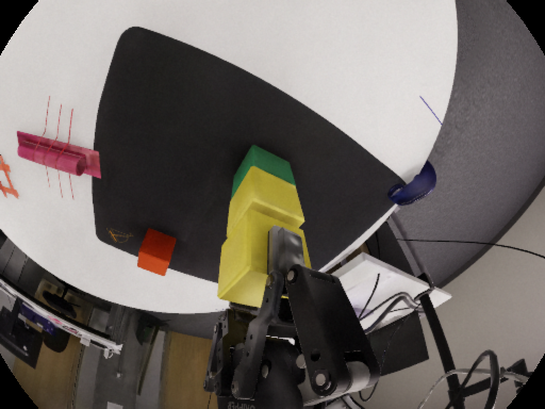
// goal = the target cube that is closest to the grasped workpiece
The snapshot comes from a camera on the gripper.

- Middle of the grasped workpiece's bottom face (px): [261, 237]
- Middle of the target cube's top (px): [264, 230]
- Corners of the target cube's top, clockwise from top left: [252, 199], [305, 221], [274, 254], [225, 238]
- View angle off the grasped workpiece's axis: 50°
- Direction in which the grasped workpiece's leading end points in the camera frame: [-0.07, -0.65, 0.76]
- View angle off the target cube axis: 47°
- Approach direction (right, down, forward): [-0.07, -0.65, 0.76]
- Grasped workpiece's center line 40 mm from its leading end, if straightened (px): [263, 281]
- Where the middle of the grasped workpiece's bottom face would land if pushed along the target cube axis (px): [261, 232]
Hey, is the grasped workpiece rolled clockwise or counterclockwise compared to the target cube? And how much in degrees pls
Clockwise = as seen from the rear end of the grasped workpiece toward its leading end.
Clockwise, 1°
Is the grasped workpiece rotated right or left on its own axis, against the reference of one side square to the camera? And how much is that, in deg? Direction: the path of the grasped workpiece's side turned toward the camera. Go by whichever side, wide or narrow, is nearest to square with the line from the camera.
Right, 32°
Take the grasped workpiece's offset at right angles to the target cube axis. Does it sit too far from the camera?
Yes.
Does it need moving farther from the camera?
No.
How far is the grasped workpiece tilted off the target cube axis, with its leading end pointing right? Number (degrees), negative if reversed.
0
